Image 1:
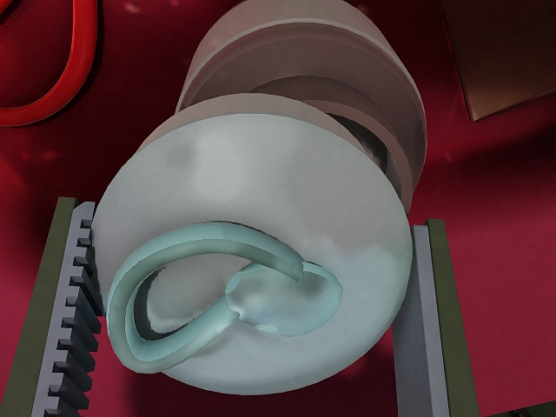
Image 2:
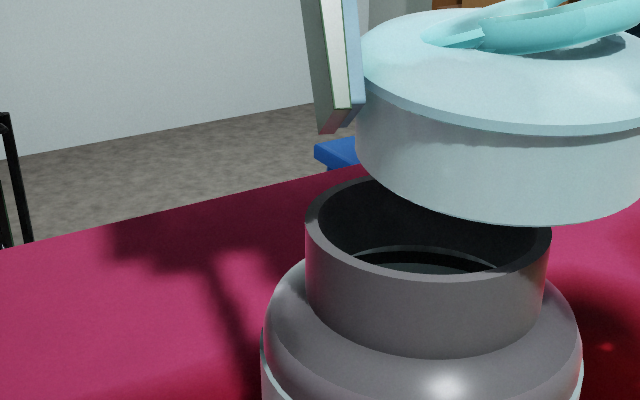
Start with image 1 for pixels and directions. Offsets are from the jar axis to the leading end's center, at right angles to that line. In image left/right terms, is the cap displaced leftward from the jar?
Yes
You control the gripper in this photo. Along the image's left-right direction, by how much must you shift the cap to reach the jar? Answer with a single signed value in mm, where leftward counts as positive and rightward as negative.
-14.1 mm
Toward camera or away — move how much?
4.4 mm away from the camera.
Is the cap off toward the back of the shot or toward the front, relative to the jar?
Toward the front
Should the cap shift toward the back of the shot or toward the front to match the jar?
Toward the back
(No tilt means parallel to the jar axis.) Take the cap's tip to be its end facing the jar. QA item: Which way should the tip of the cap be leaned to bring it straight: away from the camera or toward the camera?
The tip should be leaned 5.5° toward the camera.
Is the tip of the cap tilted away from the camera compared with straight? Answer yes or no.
yes
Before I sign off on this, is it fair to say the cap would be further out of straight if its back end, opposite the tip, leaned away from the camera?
No
